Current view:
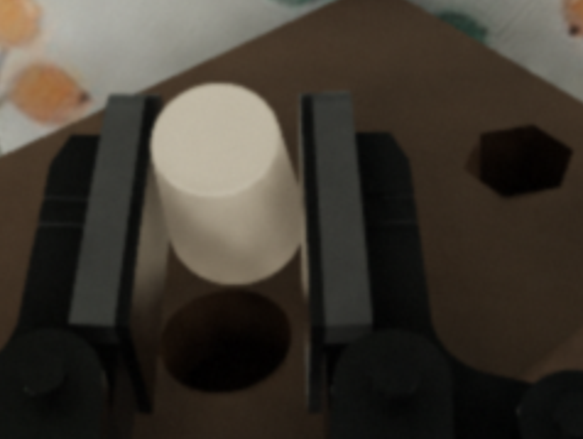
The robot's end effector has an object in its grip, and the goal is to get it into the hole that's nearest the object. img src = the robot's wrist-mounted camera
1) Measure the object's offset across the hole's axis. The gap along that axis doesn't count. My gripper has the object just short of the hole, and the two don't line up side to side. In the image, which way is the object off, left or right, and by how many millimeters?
Right, 6 mm
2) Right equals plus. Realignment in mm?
-6 mm
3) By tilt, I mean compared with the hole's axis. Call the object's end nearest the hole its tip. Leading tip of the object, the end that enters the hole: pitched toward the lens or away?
Away
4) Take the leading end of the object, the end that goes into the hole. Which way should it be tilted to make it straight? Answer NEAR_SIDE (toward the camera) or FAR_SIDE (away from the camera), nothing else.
NEAR_SIDE
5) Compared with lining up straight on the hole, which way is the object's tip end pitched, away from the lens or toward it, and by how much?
Away from the lens, 24°
